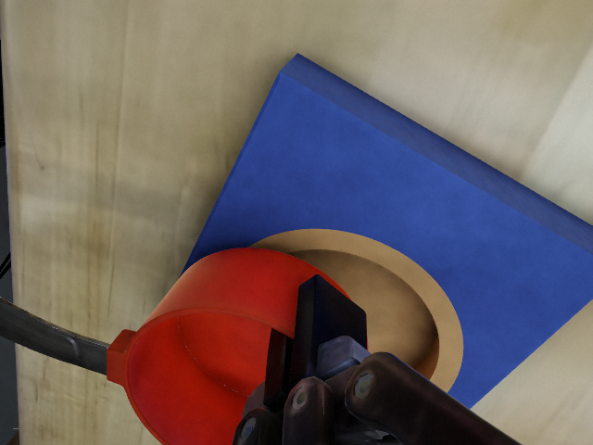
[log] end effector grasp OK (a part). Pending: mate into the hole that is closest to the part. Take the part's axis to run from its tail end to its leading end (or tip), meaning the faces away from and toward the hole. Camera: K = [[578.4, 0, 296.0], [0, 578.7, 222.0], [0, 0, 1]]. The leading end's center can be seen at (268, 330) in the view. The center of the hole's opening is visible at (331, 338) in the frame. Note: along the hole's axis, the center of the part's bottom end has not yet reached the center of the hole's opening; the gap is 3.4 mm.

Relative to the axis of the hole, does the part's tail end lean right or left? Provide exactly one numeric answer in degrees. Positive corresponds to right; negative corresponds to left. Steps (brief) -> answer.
Leading end at (268, 330)
30 mm back along its center line: (240, 394)
If it were straight, that would be at (239, 394)
The difference has a component of 1.3 px right
At about 3.29 px/mm, that's 1.3 / 3.29 = 0.4 mm
Its tail end leans asin(0.4 / 30) = 1° that way, so its leading end points left
Answer: 1
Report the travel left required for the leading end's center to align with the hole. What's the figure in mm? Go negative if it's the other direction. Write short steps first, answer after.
Leading end at (268, 330), hole at (331, 338)
Gap along the axis ≈ 3.4 mm
Pushed straight in, it lands at (270, 324)
Its miss has a component of 61.9 px left
Scale that way ≈ 2.88 px/mm
Offset = 61.9 / 2.88 = 21.5 mm
Answer: -21.5
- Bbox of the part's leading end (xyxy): [174, 245, 367, 402]
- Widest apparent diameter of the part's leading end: 200 px
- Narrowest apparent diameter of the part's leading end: 147 px
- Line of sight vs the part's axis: 44 degrees
